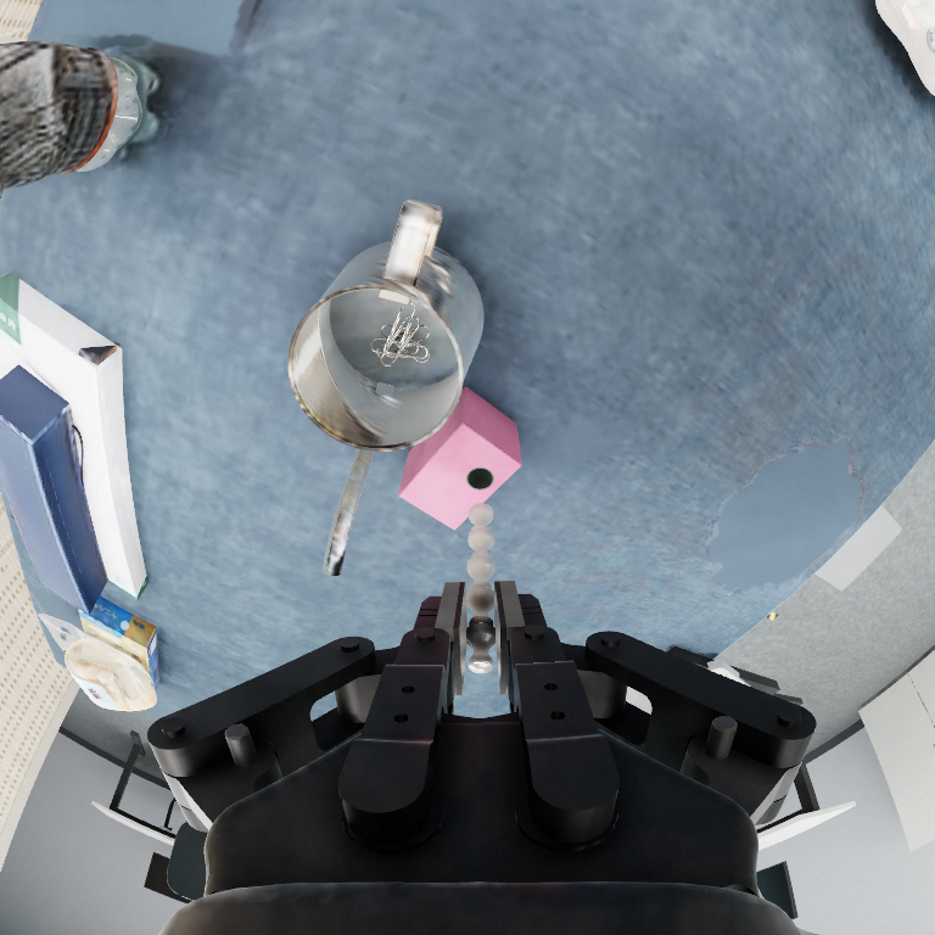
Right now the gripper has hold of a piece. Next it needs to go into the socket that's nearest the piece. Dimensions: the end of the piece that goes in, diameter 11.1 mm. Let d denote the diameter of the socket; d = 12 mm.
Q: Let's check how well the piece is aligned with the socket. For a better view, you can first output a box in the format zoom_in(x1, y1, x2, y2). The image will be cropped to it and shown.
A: zoom_in(400, 450, 530, 580)
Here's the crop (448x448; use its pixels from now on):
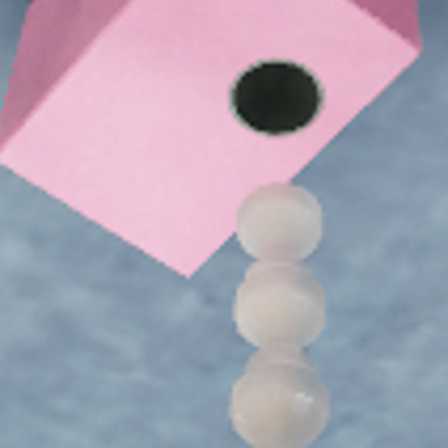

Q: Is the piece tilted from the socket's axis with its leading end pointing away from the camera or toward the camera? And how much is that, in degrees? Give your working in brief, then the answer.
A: Leading end at x=279, y=212
30 mm back along its center line: x=279, y=381
If it were straight, that would be at x=278, y=377
The difference has a component of 3.7 px away from the camera
At about 6.22 px/mm, that's 3.7 / 6.22 = 0.6 mm
Its rear end leans asin(0.6 / 30) = 1° that way, so its leading end points toward the camera
=> 1° toward

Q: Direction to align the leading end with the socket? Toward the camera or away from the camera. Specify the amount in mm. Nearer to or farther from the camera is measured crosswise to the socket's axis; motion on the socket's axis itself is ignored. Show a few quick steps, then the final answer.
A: Leading end at x=279, y=212, socket at x=276, y=98
Gap along the axis ≈ 21.3 mm
Pushed straight in, it lands at x=280, y=115
Its miss has a component of 16.6 px away from the camera
Scale that way ≈ 5.93 px/mm
Offset = 16.6 / 5.93 = 2.8 mm
=> 2.8 mm toward

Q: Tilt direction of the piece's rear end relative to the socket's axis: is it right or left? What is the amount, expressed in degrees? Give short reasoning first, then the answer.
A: Leading end at x=279, y=212
30 mm back along its center line: x=279, y=381
If it were straight, that would be at x=278, y=377
The difference has a component of 1.1 px right
At about 8.82 px/mm, that's 1.1 / 8.82 = 0.1 mm
Its rear end leans asin(0.1 / 30) = 0° that way
=> 0°

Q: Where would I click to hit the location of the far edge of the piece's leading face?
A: x=279, y=244

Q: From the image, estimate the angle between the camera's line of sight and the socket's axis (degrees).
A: 35

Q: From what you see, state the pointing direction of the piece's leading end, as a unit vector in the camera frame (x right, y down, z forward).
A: [0.02, -0.57, 0.82]

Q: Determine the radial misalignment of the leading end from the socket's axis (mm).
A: 2.8
